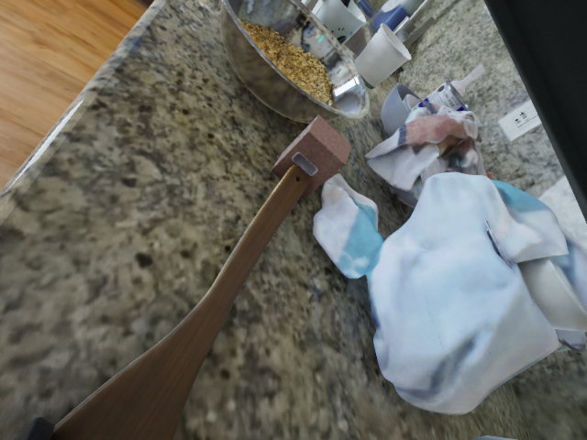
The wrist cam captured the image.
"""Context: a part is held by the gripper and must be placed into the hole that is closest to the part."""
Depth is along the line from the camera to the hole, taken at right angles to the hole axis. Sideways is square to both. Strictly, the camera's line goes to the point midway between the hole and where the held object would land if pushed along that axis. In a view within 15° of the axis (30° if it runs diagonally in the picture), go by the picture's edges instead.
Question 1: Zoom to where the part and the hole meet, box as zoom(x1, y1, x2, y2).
zoom(240, 130, 340, 230)
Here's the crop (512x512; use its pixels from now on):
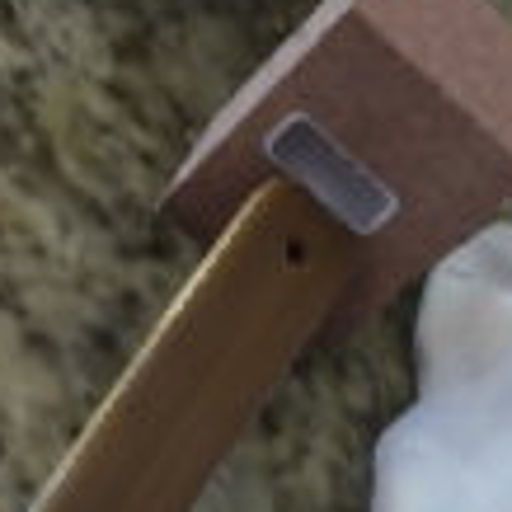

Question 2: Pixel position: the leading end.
(312, 216)

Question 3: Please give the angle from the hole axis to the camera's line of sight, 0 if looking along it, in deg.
33

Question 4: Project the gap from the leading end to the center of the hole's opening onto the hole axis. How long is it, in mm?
2 mm

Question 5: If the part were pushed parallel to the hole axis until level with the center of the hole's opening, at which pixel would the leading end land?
(314, 211)

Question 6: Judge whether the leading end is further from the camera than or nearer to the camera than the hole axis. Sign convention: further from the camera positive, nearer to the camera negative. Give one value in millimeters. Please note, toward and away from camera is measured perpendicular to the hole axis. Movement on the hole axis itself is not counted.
10

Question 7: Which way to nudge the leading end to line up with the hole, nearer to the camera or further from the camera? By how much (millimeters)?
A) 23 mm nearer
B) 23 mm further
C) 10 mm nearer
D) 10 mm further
C

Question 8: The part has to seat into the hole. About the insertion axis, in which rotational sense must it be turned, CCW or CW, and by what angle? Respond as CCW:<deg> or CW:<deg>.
CCW:8

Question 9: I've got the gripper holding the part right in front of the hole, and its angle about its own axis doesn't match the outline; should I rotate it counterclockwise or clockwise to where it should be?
Rotate it 8° counterclockwise.

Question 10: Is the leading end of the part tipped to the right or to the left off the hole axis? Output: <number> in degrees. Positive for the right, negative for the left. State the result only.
4

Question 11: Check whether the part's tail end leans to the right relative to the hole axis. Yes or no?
No
